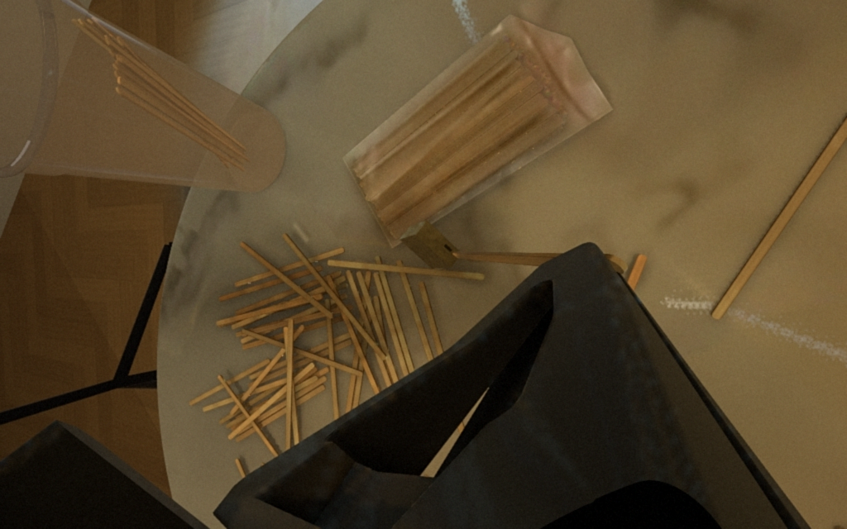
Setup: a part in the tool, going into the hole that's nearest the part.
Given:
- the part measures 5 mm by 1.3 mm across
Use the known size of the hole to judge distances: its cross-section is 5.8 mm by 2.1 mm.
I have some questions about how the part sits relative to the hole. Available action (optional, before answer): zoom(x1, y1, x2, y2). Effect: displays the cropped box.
zoom(420, 200, 520, 300)
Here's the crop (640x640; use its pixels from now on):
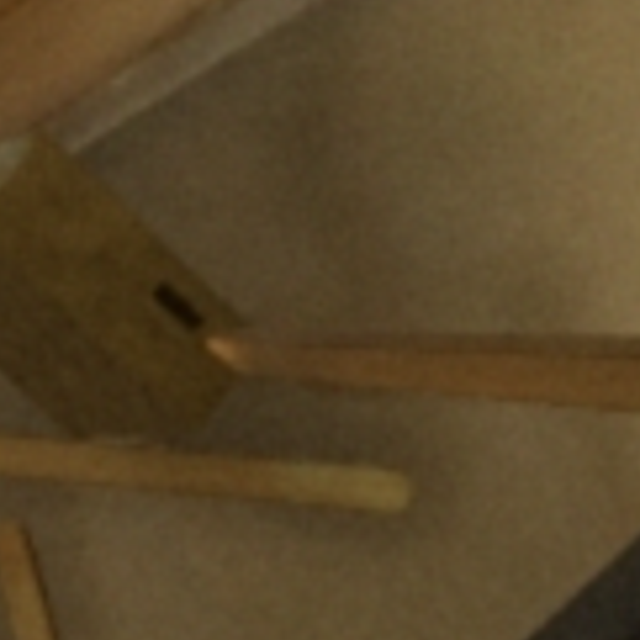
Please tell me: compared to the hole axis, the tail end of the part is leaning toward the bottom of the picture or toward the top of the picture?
Down
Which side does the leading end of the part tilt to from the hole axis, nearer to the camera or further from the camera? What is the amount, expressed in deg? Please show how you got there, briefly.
If it were straight, the part would be seen about 27° from end-on
It's seen about 14° from end-on
Its tail end leans 27 - 14 = 13° nearer to the camera, so its leading end points further from the camera
Answer: 13° further
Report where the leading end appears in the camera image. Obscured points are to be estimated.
(226,352)
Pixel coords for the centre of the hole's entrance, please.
(178,307)
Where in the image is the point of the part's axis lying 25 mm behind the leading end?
(304,356)
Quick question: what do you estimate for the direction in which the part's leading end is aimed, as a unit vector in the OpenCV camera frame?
[-0.16, -0.04, 0.99]
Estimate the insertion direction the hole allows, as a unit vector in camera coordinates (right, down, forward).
[-0.36, 0.02, 0.93]
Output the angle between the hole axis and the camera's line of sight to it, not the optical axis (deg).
26
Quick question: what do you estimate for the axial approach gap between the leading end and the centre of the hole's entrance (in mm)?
9.9
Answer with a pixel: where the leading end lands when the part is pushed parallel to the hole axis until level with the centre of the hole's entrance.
(179,357)
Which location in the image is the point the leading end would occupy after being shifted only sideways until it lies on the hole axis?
(225,300)
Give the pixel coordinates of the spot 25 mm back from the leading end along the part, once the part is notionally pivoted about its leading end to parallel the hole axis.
(366,337)
